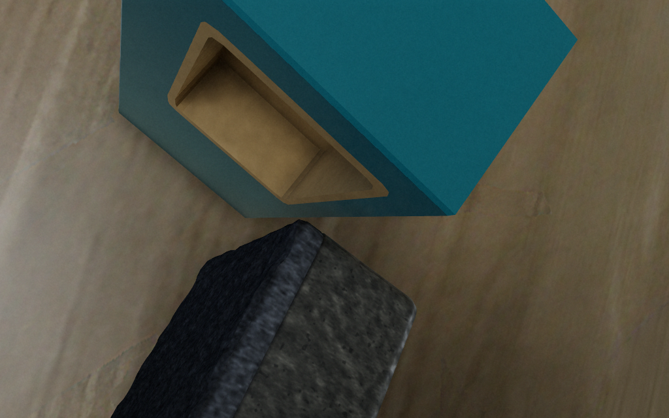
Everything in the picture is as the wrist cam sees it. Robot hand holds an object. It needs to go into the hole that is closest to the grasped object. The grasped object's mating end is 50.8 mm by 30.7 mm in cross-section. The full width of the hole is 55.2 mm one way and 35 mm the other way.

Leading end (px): [302, 274]
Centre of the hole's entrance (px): [255, 138]
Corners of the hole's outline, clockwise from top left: [208, 31], [378, 188], [283, 199], [172, 104]
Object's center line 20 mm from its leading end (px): [260, 357]
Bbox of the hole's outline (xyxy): [172, 31, 378, 199]
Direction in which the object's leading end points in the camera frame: [0.40, -0.79, 0.47]
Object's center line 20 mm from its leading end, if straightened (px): [245, 350]
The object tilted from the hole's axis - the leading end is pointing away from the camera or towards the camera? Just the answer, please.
Away
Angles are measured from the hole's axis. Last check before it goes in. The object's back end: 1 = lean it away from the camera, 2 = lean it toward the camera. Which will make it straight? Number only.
1
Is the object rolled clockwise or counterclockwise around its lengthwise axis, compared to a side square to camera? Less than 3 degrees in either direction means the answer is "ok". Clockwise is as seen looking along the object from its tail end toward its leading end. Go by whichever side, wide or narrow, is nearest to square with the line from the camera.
Clockwise
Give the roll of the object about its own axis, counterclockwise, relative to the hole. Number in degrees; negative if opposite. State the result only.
-1.5
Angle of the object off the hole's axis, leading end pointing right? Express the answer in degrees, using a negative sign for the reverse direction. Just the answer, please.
-8.0
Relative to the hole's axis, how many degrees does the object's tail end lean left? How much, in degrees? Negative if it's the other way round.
-8.0
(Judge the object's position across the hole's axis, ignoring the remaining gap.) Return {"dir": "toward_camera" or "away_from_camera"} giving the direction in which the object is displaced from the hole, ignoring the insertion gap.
{"dir": "away_from_camera"}
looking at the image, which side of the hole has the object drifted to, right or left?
right
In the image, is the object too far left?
No
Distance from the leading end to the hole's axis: 29 mm
